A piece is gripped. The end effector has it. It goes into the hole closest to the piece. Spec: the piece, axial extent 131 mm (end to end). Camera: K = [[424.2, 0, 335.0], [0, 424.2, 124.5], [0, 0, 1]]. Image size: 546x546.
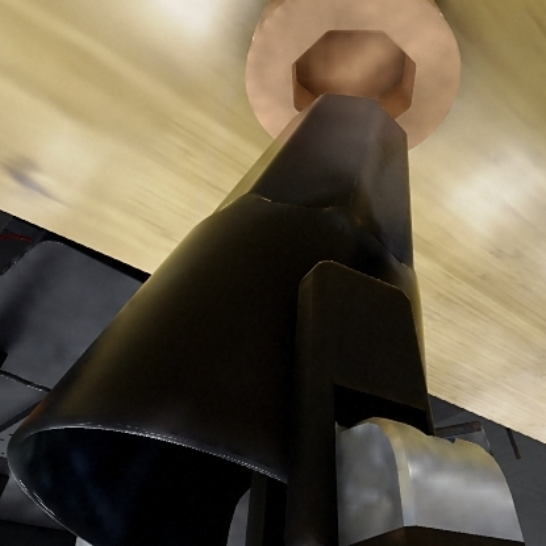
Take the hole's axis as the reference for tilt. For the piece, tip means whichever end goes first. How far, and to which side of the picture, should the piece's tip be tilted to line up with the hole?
13° to the left

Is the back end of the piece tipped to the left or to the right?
left

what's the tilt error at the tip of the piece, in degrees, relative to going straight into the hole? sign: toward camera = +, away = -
-8°

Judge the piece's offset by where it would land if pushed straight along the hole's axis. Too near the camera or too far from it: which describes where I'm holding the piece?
Too far from it.

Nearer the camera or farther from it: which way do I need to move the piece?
Nearer the camera.

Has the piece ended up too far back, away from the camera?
Yes

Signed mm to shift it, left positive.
-5.0 mm

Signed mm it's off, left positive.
5.0 mm
